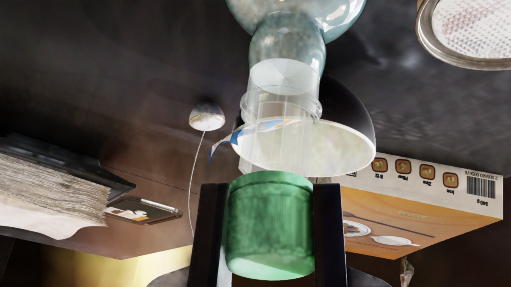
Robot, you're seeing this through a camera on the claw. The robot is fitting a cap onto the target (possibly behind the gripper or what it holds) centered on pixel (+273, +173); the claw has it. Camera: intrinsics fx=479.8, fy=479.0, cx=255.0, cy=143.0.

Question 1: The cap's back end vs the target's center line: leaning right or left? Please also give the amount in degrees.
5° right

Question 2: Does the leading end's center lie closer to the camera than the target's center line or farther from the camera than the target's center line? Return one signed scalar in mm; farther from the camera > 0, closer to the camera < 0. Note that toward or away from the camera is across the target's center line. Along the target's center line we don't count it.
0

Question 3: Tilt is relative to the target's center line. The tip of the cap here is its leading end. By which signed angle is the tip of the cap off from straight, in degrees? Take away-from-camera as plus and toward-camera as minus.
+9°

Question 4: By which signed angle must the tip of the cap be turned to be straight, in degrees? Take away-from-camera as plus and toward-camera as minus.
-9°
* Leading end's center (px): (271, 191)
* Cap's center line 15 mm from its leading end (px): (271, 240)
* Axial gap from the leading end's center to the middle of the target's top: 5 mm
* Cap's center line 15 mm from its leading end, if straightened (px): (265, 242)
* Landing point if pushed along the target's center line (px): (273, 174)
